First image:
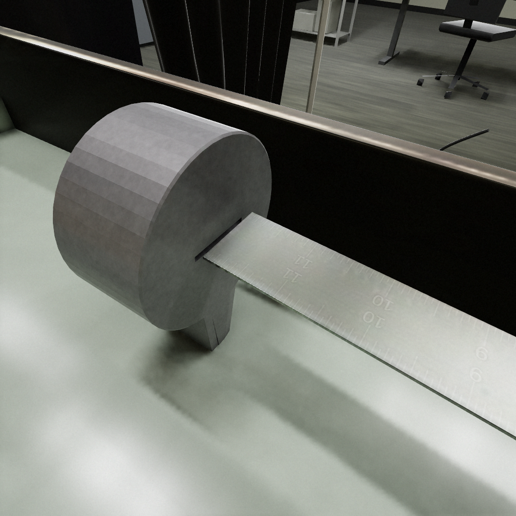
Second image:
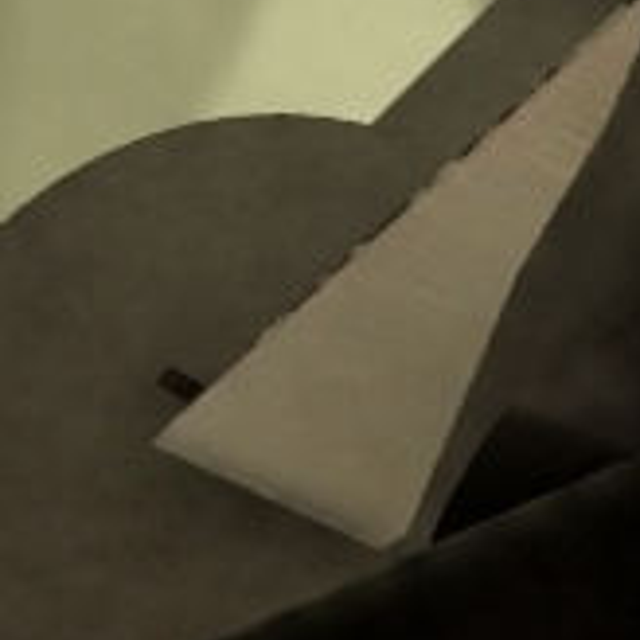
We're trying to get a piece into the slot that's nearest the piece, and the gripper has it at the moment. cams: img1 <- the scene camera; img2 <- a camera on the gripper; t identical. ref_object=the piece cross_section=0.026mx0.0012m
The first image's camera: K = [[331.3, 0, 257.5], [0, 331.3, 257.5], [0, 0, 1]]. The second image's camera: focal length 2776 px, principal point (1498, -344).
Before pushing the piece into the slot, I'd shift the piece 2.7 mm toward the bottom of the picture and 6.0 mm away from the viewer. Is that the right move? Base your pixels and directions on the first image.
No. Tilt the piece's back end 2° toward the top of the picture, pivoting on its leading end. Roll it 6° clockwise, as seen from its back end. Then make that move, and guide it straight in.
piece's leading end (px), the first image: (228, 233)
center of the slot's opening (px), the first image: (220, 238)
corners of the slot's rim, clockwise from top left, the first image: (194, 257), (241, 217), (241, 222), (195, 262)
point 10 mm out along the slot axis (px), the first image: (243, 249)
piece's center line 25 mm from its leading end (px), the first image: (293, 267)
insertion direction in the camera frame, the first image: [-0.85, -0.40, 0.35]
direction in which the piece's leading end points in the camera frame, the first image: [-0.82, -0.44, 0.38]
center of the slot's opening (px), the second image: (276, 441)
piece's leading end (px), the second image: (269, 492)
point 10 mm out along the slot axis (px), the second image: (295, 419)
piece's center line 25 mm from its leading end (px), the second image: (332, 445)
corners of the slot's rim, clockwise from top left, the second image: (169, 365), (393, 496), (381, 516), (155, 384)
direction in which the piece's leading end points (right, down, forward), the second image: [-0.57, 0.40, 0.72]
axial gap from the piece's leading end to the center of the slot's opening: 5.4 mm
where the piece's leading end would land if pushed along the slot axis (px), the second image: (259, 503)
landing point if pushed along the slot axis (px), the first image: (215, 227)

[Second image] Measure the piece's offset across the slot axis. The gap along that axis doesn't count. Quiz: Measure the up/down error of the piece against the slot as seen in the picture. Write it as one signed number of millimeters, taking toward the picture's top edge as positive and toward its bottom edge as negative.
-6.6 mm

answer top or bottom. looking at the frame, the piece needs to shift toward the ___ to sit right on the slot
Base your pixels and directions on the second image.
top
